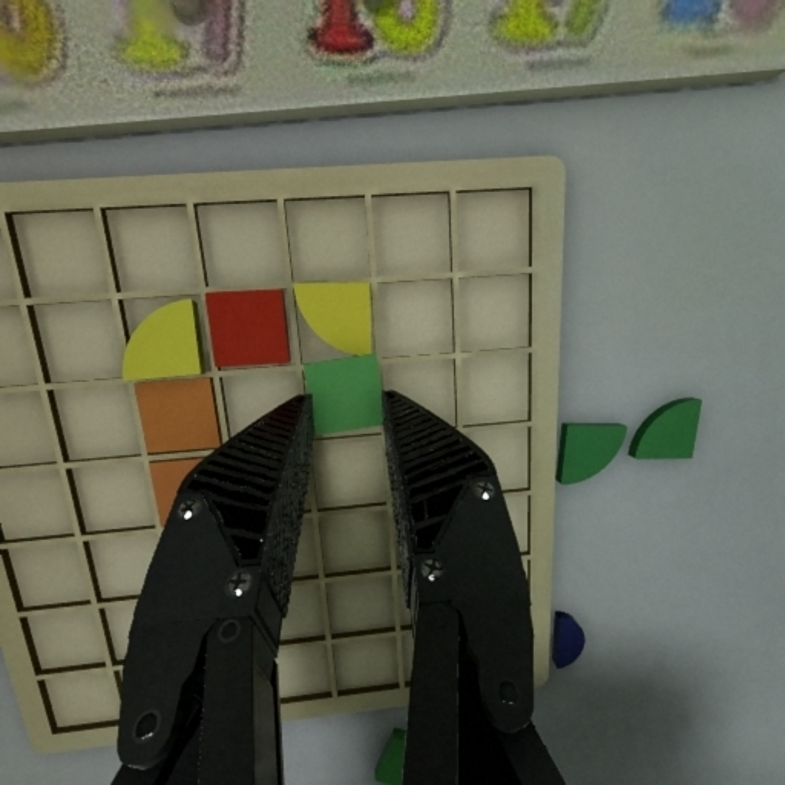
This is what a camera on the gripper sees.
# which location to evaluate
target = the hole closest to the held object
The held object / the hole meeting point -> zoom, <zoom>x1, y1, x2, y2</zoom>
<zoom>230, 320, 390, 480</zoom>
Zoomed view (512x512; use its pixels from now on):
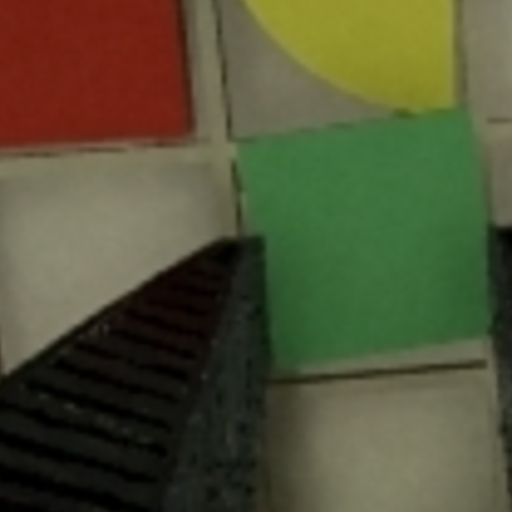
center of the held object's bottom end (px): [374, 233]
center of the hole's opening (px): [362, 266]
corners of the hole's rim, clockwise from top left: [229, 158], [472, 140], [488, 368], [254, 388]
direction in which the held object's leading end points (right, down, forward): [-0.06, -0.16, 0.99]
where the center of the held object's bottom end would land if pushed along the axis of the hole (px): [375, 230]
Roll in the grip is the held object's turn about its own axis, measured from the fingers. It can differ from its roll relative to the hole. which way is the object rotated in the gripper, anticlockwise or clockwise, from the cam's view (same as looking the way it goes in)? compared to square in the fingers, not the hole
anticlockwise
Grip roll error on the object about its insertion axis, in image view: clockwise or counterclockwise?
counterclockwise
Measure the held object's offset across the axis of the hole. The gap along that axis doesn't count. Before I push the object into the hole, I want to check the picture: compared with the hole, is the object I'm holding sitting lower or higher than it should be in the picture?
higher
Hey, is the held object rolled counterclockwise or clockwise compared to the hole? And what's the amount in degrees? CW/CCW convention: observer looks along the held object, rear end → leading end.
counterclockwise, 5°
